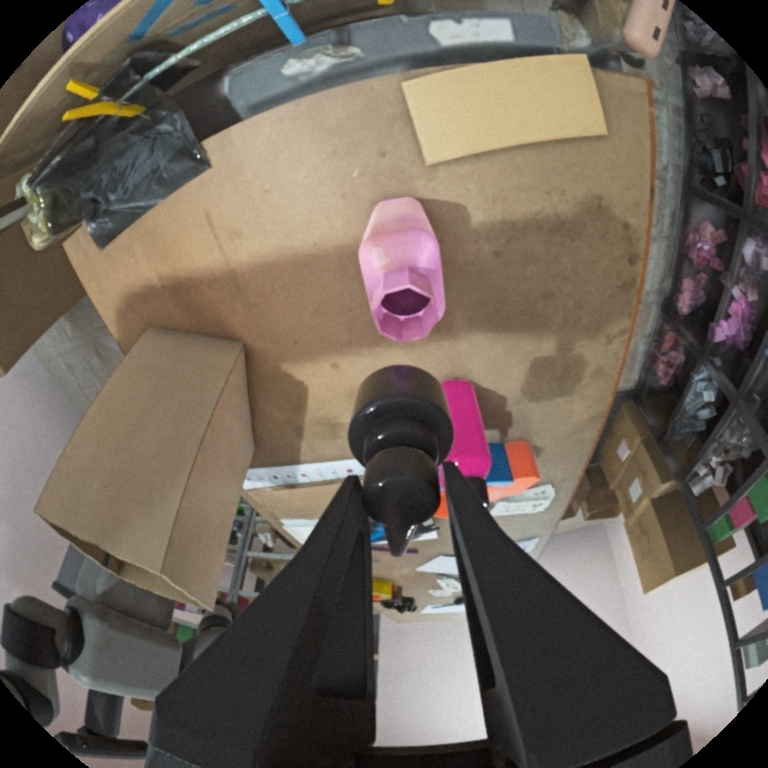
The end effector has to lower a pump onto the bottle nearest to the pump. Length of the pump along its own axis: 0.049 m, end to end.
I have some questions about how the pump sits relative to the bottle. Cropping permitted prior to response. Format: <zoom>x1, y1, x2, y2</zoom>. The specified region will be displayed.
<zoom>280, 220, 670, 610</zoom>
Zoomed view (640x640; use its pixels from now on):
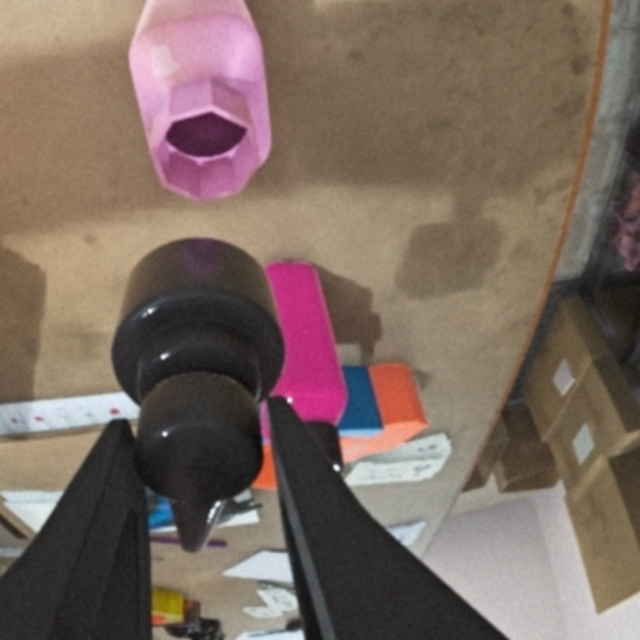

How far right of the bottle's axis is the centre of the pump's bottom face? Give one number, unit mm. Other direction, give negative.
-3.0

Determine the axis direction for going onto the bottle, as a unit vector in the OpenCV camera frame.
[0.03, -0.67, 0.74]

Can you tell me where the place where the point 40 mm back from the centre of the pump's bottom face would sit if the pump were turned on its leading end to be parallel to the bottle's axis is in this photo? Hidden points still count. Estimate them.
x=198, y=462

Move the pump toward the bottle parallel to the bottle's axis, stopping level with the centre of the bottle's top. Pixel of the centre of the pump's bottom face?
x=196, y=211

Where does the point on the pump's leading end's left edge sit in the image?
x=122, y=308

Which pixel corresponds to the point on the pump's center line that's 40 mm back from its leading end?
x=198, y=429

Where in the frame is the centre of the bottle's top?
x=206, y=156

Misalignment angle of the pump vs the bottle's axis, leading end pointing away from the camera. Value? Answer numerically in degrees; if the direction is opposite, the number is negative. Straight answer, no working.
14

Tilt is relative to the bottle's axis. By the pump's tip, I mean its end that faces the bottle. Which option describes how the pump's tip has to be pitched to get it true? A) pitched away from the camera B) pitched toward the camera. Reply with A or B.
B

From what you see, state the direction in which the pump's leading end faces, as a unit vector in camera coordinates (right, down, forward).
[0.04, -0.47, 0.88]

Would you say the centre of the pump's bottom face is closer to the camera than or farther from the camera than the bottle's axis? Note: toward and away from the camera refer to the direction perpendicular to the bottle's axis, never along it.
farther

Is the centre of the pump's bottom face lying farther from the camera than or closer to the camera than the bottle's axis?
farther

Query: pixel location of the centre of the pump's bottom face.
x=197, y=306

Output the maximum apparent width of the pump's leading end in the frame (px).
152 px

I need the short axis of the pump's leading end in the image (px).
129 px
